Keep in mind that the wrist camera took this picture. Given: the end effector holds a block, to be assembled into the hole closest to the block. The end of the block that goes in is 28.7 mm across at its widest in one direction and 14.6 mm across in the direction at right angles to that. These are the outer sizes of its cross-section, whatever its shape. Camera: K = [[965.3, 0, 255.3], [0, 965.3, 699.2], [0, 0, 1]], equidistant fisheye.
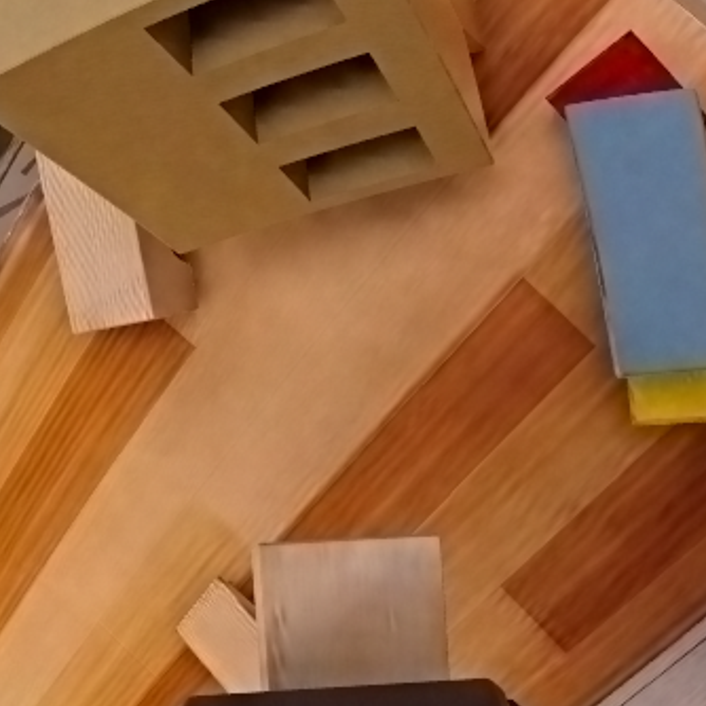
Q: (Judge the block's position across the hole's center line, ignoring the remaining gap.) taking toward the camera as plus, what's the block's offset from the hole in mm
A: +3 mm
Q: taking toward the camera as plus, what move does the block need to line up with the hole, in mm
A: -3 mm
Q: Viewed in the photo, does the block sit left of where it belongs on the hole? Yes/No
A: Yes
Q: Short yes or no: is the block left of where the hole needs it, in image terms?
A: Yes
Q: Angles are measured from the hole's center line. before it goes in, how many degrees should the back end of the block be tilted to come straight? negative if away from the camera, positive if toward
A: +7°
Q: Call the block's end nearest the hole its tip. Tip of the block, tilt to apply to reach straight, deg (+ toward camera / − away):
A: -7°
